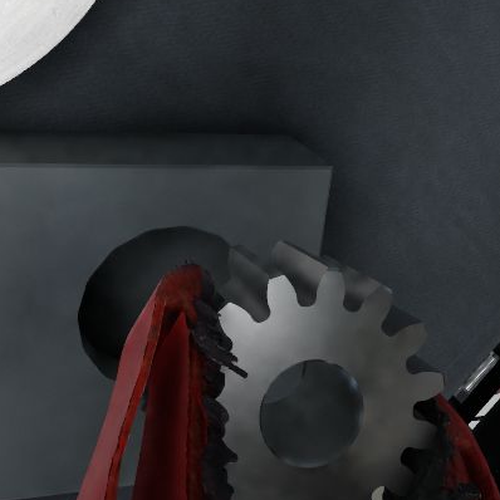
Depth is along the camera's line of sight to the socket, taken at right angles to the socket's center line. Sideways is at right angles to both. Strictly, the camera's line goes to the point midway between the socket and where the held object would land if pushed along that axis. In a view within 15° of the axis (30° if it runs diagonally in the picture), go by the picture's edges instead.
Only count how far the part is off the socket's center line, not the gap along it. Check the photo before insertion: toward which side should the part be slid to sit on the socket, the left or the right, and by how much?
The left, 11.5 mm
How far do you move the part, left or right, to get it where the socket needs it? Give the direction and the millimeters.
11.5 mm left
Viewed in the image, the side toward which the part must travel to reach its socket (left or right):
Left
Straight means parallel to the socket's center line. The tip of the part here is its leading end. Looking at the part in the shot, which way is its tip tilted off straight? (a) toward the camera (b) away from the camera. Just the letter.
b
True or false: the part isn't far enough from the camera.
True
